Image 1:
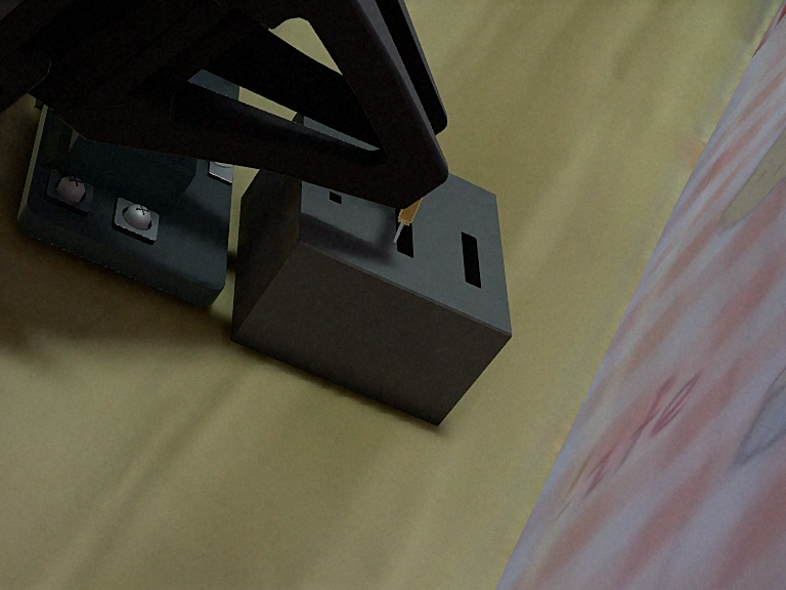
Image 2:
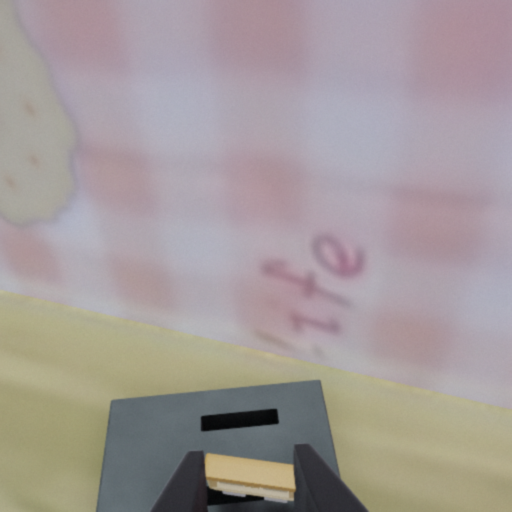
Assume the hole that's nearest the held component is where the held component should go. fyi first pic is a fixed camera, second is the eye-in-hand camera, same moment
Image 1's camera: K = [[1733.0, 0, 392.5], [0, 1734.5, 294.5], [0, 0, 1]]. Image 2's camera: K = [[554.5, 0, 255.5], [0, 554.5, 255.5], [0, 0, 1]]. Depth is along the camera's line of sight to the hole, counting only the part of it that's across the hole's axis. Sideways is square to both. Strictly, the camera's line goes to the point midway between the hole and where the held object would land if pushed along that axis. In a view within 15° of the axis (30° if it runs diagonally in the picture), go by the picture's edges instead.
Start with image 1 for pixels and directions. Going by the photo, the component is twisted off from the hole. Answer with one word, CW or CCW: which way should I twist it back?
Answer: CCW

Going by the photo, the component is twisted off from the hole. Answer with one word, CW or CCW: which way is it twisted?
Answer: CW

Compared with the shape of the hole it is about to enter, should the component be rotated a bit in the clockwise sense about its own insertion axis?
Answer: No

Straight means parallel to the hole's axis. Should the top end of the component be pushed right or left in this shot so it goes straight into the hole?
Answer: Right.

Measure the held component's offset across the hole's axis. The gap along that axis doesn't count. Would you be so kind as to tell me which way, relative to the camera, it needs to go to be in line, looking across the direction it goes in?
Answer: Away from the camera

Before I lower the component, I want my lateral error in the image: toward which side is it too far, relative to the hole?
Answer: The left.

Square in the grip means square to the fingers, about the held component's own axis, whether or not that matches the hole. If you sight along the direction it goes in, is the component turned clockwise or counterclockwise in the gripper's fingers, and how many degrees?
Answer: Clockwise, 12 degrees
